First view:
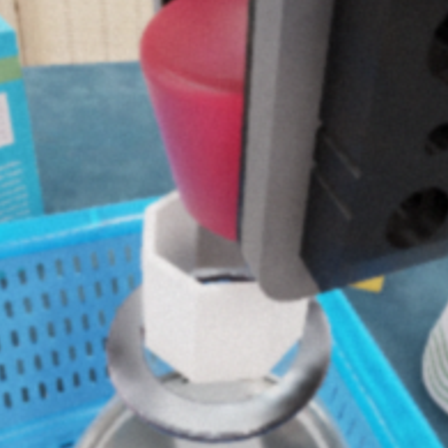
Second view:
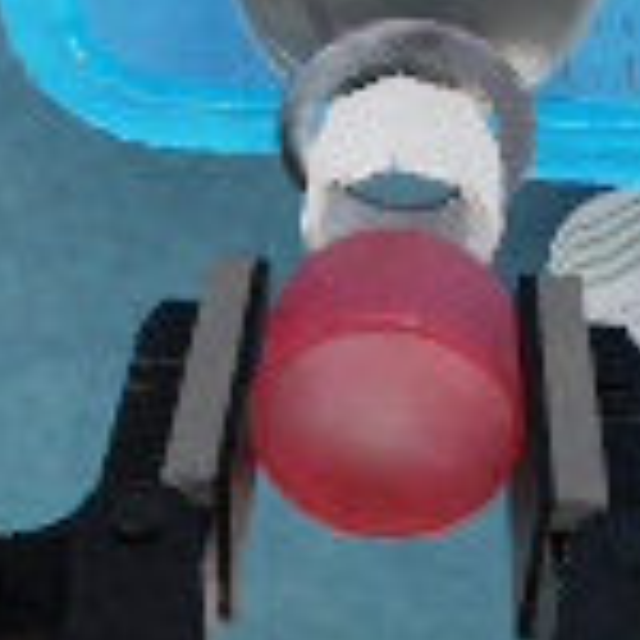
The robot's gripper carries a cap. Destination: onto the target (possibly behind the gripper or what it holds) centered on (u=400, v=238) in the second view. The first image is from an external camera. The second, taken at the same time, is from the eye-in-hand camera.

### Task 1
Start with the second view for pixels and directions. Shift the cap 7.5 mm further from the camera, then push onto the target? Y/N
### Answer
No. That move goes the wrong way. Swing the cap's tail end 13° further from the camera, pivoting on its leading end. Move the cap 7.5 mm nearer to the camera. Then push it straight on.
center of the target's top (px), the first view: [230, 228]
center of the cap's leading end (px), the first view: [288, 161]
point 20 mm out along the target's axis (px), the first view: [238, 98]
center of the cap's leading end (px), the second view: [391, 339]
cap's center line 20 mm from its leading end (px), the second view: [384, 431]
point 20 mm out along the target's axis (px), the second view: [393, 351]
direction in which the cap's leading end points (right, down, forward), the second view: [0.10, -0.47, 0.88]
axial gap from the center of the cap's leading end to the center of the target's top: 9.9 mm
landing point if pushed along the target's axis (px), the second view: [395, 285]
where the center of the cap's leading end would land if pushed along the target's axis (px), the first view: [281, 219]
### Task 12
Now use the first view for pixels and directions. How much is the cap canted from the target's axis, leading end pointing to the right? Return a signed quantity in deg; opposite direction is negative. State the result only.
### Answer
+11
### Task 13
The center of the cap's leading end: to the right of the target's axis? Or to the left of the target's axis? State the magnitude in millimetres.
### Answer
right, 6.9 mm
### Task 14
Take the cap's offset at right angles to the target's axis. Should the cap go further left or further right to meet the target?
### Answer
left
